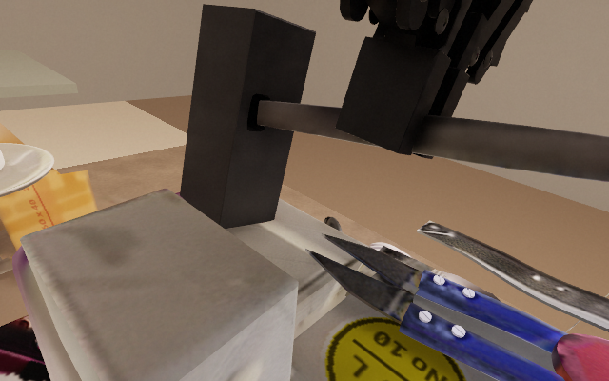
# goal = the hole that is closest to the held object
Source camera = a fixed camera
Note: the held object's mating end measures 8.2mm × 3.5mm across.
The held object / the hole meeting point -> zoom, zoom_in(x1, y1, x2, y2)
zoom_in(210, 50, 320, 160)
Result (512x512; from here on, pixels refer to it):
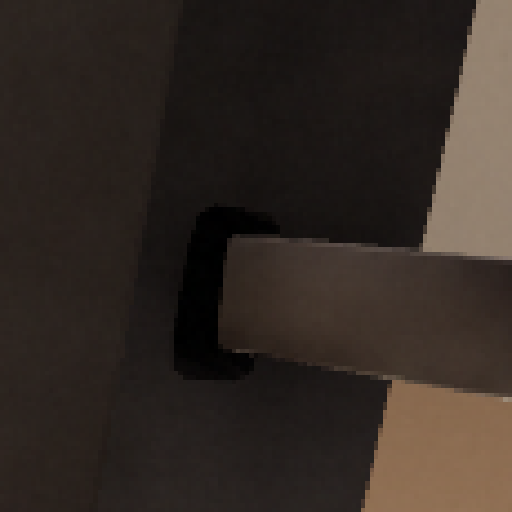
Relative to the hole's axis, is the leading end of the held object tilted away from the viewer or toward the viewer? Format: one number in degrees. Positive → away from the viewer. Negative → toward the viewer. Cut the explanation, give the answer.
-3
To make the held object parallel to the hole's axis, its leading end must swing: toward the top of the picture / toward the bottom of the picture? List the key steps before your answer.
Leading end at (235, 292)
20 mm back along its center line: (449, 322)
If it were straight, that would be at (422, 369)
The difference has a component of 54.6 px toward the top of the picture
At about 16.12 px/mm, that's 54.6 / 16.12 = 3.4 mm
Its rear end leans asin(3.4 / 20) = 10° that way, so its leading end points toward the bottom of the picture
=> Up
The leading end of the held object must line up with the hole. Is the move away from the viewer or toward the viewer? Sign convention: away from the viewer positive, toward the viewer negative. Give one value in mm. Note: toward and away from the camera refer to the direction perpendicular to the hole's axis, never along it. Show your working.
Leading end at (235, 292), hole at (226, 296)
Gap along the axis ≈ 4.7 mm
Pushed straight in, it lands at (197, 277)
Its miss has a component of 33.7 px toward the viewer
Scale that way ≈ 11.11 px/mm
Offset = 33.7 / 11.11 = 3.0 mm
=> 3.0
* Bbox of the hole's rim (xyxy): [164, 201, 286, 382]
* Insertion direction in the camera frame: [-0.67, -0.39, 0.64]
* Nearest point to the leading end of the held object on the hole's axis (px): (263, 311)
